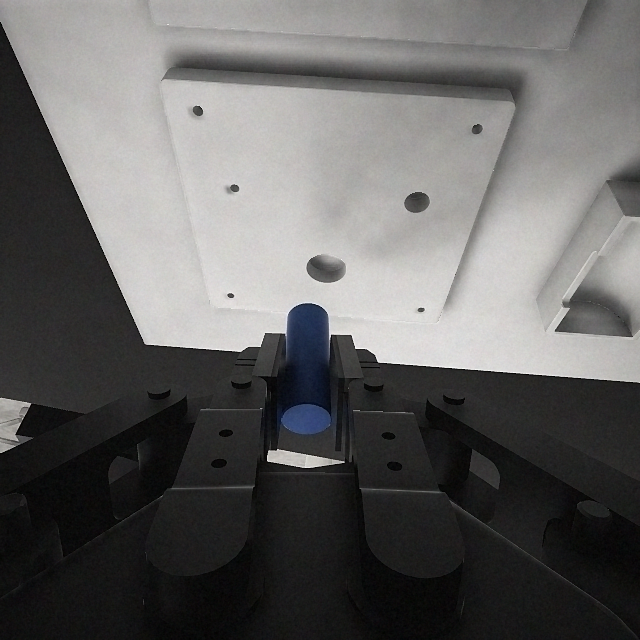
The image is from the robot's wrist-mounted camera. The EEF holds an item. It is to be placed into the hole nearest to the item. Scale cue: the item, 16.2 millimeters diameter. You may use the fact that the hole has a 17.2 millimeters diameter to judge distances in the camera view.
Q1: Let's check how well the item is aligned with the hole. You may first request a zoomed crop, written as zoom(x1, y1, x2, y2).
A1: zoom(140, 170, 470, 500)
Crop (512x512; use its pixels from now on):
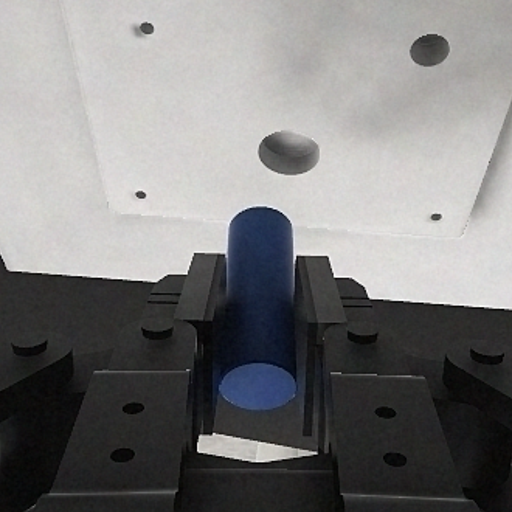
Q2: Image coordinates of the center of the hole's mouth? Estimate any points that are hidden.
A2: (289,153)
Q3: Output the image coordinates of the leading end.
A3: (260,230)
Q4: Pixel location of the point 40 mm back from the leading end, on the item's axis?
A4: (259,353)
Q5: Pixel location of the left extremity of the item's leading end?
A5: (228,228)
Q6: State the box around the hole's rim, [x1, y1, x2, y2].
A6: [258, 131, 319, 175]
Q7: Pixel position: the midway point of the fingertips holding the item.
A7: (259,309)
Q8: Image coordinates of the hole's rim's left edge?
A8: (258,150)
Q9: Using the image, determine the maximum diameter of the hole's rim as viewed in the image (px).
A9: 62 px
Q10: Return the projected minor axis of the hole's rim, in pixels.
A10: 44 px
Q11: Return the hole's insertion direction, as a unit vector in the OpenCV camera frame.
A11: [0.07, -0.78, 0.62]
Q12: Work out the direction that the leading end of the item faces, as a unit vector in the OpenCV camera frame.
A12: [-0.01, -0.65, 0.76]
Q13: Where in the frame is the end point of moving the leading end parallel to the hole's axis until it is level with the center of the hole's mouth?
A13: (270,148)
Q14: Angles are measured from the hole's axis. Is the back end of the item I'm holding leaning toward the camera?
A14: Yes.
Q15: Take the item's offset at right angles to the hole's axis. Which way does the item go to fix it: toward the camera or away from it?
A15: Away from the camera, 1.4 mm.
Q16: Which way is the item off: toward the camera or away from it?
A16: Toward the camera, 1.4 mm.
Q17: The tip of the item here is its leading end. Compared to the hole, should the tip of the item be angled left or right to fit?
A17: Right.
